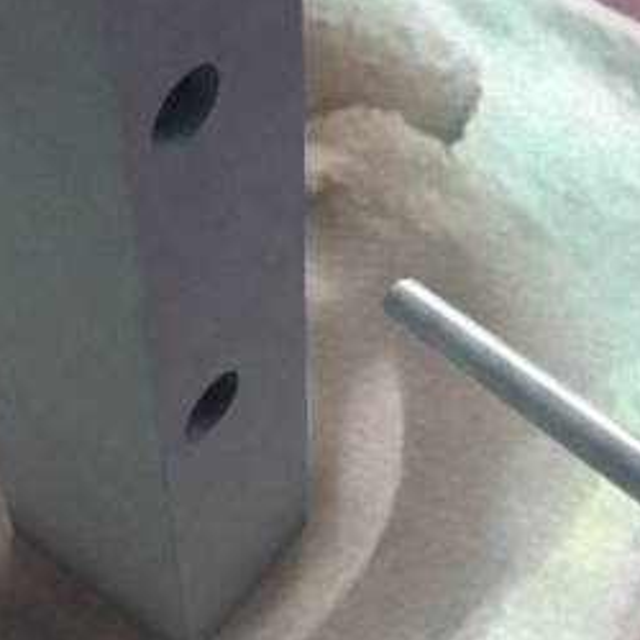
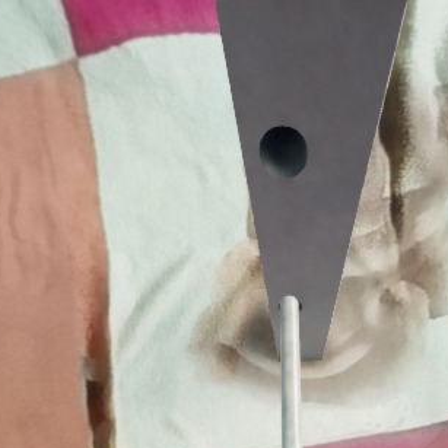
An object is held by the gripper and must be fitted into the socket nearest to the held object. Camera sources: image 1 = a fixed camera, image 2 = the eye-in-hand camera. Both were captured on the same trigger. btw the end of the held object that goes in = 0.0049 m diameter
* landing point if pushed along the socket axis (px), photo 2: (285, 194)
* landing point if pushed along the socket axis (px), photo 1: (190, 163)

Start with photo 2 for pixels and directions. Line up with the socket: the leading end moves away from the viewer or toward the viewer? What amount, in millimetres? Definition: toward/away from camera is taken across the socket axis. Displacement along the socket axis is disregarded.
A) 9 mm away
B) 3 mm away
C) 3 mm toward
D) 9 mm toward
D

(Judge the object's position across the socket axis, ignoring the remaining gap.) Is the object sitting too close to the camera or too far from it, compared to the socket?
Too far
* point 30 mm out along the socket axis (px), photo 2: (288, 292)

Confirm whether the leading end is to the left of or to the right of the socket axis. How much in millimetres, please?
0 mm
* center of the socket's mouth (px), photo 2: (283, 154)

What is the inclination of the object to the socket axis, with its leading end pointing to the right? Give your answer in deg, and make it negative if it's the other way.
+1

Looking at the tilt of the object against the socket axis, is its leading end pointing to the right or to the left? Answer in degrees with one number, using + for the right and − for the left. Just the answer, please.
+1
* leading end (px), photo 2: (288, 299)
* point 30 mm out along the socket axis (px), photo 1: (427, 261)
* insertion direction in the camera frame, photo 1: [-0.80, -0.49, 0.34]
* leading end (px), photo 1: (392, 293)

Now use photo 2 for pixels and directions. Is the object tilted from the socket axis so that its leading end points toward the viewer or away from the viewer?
toward

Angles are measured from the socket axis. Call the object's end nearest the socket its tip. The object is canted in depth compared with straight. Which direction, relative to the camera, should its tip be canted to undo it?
Away from the camera
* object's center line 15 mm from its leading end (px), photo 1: (513, 379)
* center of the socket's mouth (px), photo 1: (186, 109)
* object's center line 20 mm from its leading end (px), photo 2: (290, 380)
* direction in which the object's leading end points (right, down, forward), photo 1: [-0.79, -0.55, 0.28]
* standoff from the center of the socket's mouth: 26 mm

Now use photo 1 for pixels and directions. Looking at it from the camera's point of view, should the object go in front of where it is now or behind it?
front

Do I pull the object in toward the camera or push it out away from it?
Pull it in toward the camera, 8 mm.
